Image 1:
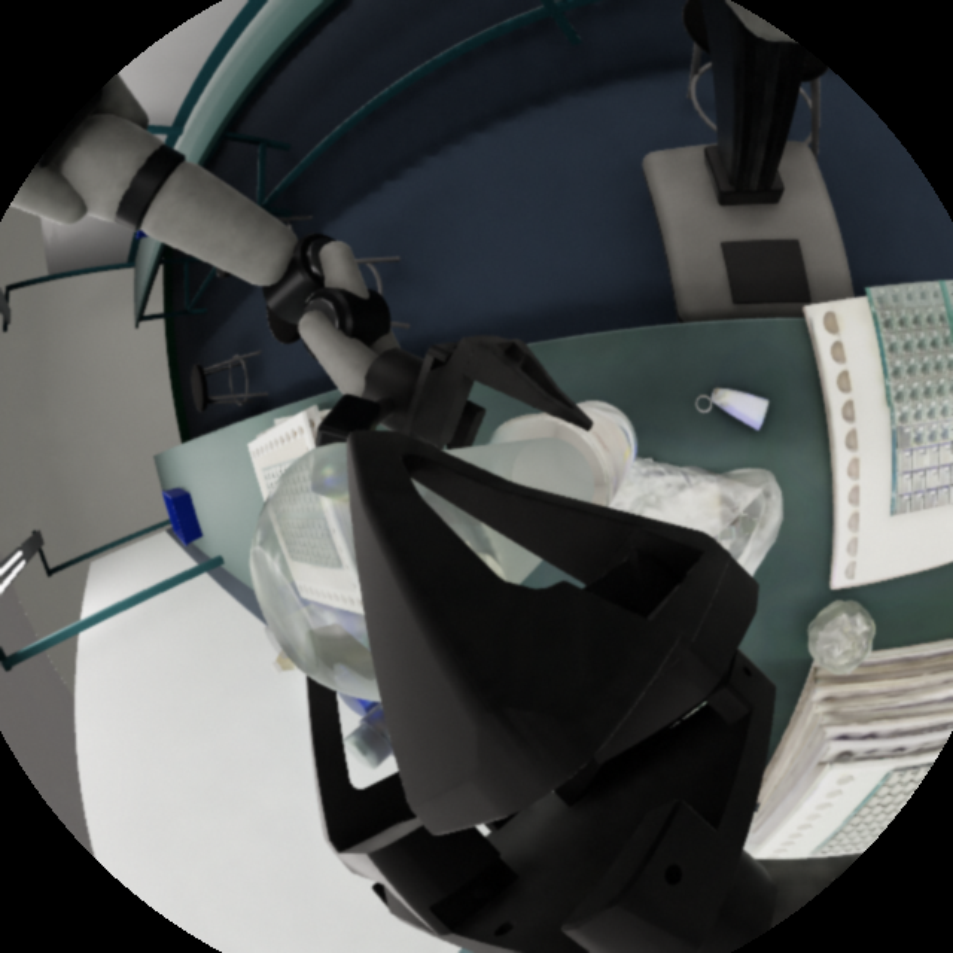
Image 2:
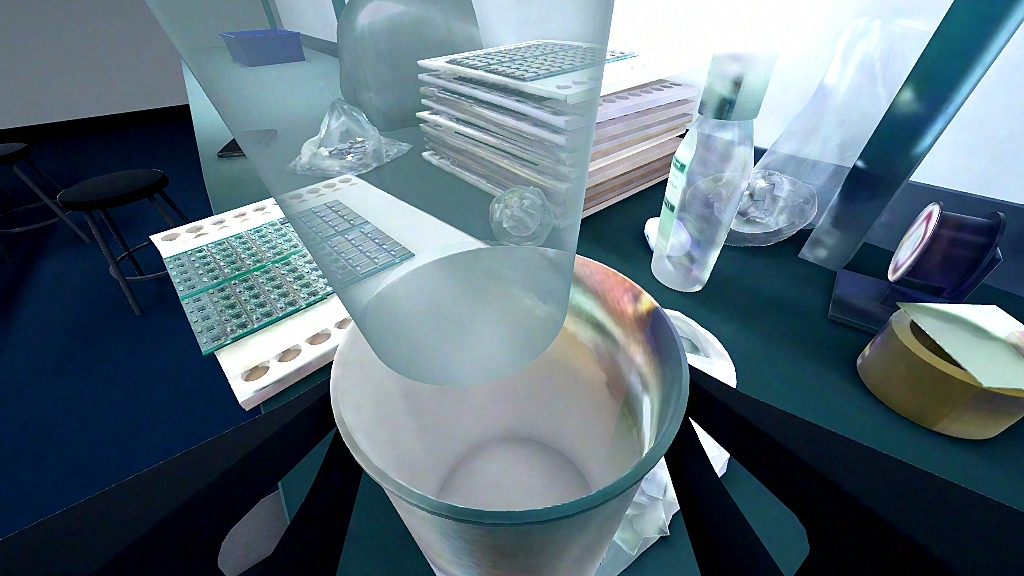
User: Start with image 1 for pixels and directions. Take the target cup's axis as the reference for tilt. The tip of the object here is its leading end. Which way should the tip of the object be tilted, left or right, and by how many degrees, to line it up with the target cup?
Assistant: Left, 3.3 degrees

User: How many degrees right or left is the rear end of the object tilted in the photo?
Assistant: 3.3° left.

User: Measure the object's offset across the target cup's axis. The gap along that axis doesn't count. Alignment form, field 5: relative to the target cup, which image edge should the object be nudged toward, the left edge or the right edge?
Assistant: Left edge

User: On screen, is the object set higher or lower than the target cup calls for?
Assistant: higher

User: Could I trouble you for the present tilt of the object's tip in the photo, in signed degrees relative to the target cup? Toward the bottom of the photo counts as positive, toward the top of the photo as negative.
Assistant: +4.0°
